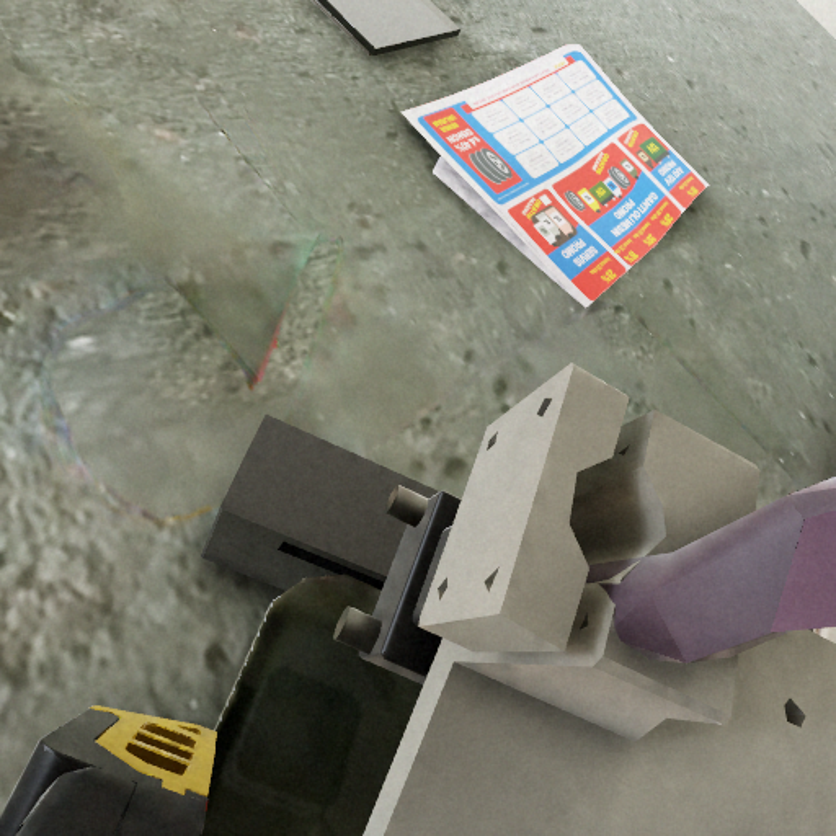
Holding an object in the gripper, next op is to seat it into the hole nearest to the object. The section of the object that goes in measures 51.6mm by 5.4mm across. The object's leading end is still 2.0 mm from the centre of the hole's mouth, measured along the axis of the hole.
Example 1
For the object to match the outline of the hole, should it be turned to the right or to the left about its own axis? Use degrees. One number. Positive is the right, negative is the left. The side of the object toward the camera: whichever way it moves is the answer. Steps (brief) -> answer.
Across its leading end, its midline runs from [334, 572] to [424, 610]
Matched to the hole, that would run from [334, 572] to [423, 610]
So it's rolled about 0°
=> 0
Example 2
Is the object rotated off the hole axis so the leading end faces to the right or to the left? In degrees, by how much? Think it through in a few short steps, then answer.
Leading end at [380, 591]
50 mm back along its center line: [320, 778]
If it were straight, that would be at [325, 779]
The difference has a component of 4.9 px to the left
At about 4.0 px/mm, that's 4.9 / 4.0 = 1.2 mm
Its tail end leans asin(1.2 / 50) = 1° that way, so its leading end points to the right
=> right, 1 degree
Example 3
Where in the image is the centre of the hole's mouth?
[364, 579]
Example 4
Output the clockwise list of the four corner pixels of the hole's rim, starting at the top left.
[283, 541], [450, 609], [439, 614], [277, 549]
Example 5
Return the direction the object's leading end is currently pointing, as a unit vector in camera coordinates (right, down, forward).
[0.26, -0.78, 0.57]
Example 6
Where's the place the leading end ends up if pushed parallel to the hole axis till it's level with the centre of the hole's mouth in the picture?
[381, 585]
